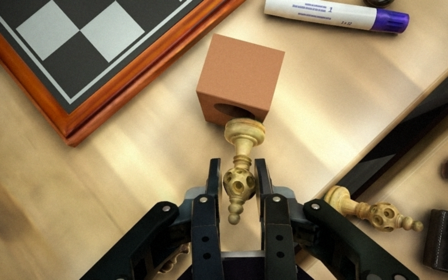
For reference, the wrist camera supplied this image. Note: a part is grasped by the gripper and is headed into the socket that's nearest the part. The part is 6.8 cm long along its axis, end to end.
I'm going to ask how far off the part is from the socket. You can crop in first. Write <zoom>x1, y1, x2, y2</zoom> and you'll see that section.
<zoom>120, 60, 320, 260</zoom>
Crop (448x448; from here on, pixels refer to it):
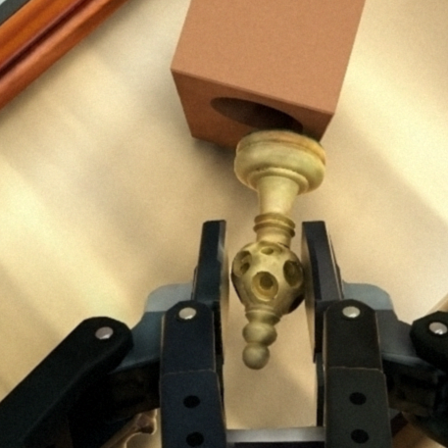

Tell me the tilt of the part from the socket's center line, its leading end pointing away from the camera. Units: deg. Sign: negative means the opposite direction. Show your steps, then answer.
If it were straight, the part would be seen about 78° from end-on
It's seen about 62° from end-on
Its rear end leans 78 - 62 = 16° closer to the camera, so its leading end points farther from the camera
Answer: 16

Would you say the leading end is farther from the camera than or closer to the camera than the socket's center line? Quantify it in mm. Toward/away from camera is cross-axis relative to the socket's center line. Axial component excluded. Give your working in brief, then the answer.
Leading end at [281, 150], socket at [255, 116]
Gap along the axis ≈ 5.2 mm
Pushed straight in, it lands at [286, 134]
Its miss has a component of 9.2 px farther from the camera
Scale that way ≈ 0.78 px/mm
Offset = 9.2 / 0.78 = 11.8 mm
Answer: farther, 11.8 mm

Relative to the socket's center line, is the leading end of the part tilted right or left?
left
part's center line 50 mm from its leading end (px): [263, 306]
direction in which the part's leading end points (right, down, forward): [0.13, -0.89, 0.43]
